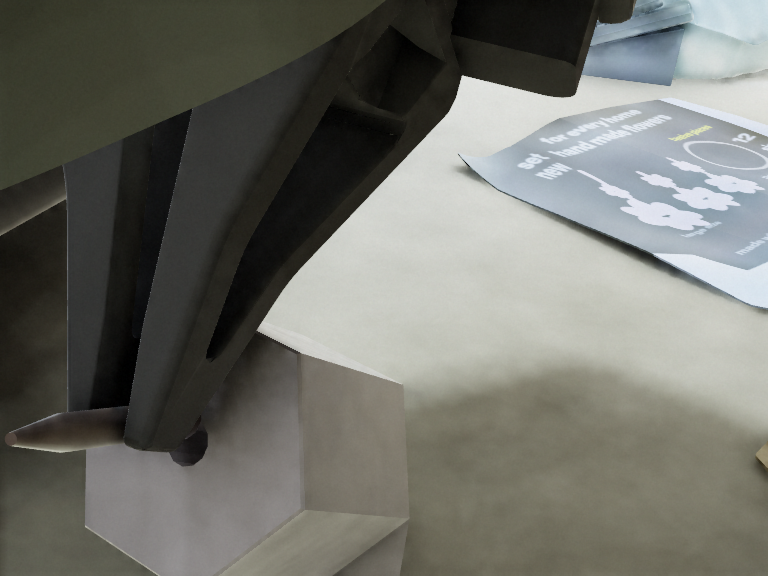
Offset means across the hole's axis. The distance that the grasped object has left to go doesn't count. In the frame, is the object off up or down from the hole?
up
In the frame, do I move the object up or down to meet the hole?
down
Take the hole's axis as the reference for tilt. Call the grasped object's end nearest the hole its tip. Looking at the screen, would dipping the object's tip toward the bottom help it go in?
Yes
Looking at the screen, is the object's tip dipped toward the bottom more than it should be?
No
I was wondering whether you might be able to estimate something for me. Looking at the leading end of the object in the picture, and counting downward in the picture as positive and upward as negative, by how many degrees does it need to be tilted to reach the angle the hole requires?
+7°
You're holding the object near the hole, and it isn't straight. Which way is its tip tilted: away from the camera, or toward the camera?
away
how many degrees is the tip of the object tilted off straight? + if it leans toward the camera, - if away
-15°
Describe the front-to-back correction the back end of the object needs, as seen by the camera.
Leaning away from the camera
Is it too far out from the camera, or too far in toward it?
Too far in toward the camera, 0.7 mm.
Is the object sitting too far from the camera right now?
No
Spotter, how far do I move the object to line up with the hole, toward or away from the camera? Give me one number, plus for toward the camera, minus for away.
-0.7 mm
